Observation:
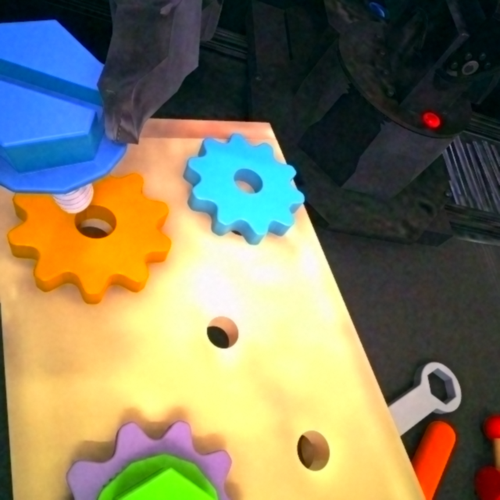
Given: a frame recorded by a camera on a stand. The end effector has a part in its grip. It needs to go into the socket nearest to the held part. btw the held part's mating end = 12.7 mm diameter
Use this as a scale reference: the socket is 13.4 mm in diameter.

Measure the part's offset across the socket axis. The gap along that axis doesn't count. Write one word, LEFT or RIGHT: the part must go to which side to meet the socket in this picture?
RIGHT

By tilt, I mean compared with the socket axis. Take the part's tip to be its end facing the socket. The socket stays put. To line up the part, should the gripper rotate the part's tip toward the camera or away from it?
Rotate the tip 15° toward the camera.

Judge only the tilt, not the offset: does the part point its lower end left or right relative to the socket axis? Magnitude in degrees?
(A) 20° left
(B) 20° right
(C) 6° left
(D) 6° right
D
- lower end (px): [74, 197]
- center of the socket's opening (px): [95, 221]
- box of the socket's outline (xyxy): [74, 204, 116, 238]
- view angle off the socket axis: 32°
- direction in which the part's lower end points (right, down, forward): [-0.27, 0.22, 0.94]
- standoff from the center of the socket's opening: 12.7 mm
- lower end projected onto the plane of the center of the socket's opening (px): [74, 219]
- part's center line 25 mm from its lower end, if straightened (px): [74, 143]
